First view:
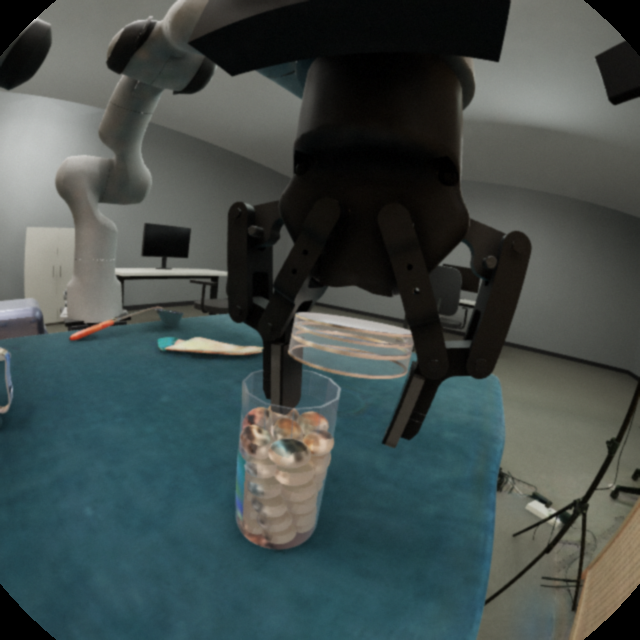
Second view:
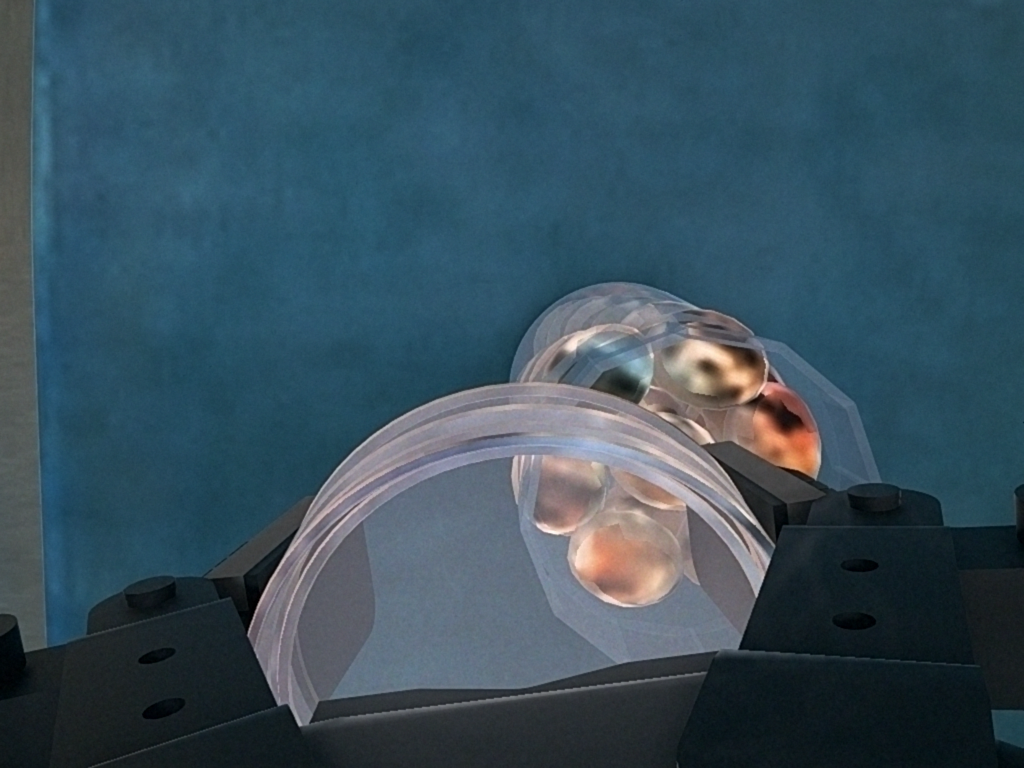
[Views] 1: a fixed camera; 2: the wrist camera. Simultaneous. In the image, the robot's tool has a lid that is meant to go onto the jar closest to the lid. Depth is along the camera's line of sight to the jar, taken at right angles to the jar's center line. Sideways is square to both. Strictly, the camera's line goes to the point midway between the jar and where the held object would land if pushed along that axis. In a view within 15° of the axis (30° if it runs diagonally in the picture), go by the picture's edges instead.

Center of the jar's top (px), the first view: x=292, y=385
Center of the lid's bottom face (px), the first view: x=347, y=360
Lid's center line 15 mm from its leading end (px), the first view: x=353, y=328
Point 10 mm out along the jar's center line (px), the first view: x=293, y=366
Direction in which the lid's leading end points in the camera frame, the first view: [-0.16, 0.98, 0.09]
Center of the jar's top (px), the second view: x=702, y=509
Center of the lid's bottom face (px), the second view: x=528, y=615
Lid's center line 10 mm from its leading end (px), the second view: x=533, y=663
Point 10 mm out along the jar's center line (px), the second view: x=722, y=532
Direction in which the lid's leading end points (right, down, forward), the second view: [-0.03, -0.24, 0.97]
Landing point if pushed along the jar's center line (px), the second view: x=522, y=562
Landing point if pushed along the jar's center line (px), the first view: x=342, y=395
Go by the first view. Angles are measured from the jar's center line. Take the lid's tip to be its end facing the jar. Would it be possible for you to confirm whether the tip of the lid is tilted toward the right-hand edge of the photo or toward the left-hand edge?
It is tilted toward the left-hand edge.
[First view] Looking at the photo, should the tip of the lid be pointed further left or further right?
It should be pointed further right.
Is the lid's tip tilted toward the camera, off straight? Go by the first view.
Yes.
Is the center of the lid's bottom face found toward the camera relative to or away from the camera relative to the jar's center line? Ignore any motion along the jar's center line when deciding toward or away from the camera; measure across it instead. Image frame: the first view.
Toward
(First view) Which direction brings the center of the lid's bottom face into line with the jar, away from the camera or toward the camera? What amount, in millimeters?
Away, 4.4 mm
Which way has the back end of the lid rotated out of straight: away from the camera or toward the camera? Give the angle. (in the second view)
Away from the camera, 6°
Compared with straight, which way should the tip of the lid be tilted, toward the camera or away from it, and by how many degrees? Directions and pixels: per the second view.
Away from the camera, 6°
